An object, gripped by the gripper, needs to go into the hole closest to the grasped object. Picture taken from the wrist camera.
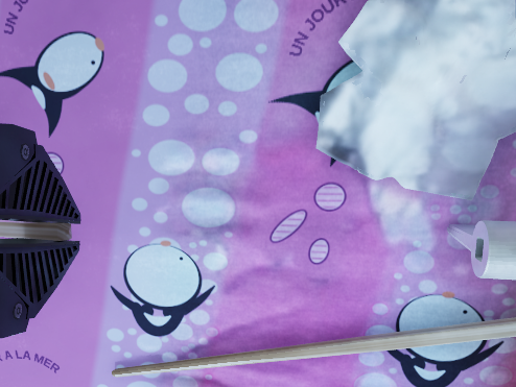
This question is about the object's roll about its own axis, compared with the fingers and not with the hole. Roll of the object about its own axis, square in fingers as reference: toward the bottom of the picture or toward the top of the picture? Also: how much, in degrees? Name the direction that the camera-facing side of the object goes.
Unclear from this view: probably between 3.0° down and 32.0° down. A closer look or another angle would help.
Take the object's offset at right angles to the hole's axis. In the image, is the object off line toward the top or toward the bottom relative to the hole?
Toward the bottom
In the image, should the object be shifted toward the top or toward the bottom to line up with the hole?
Toward the top
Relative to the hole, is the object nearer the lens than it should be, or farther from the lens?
Nearer
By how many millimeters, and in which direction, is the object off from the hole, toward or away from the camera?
9.1 mm toward the camera
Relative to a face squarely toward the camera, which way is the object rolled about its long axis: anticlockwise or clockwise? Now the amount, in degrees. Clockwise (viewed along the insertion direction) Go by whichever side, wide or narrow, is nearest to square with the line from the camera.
Unclear from this view: somewhere between 27.0° clockwise and 1.0° anticlockwise. A closer look or another angle would help.
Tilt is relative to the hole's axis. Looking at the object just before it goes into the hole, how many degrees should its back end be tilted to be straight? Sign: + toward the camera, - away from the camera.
+22.8°
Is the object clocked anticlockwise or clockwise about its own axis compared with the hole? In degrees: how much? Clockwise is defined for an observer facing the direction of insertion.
Unclear from this view: probably between 22.0° clockwise and 6.0° anticlockwise. I'd look again from closer, or from another side.
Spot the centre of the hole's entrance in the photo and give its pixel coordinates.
(479, 249)
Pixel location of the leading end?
(67, 232)
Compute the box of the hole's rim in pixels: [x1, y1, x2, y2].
[474, 235, 484, 262]
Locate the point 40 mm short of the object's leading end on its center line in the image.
(9, 229)
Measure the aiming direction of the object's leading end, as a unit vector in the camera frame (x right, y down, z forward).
[0.83, 0.03, -0.55]
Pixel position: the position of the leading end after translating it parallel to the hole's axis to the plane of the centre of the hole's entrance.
(487, 251)
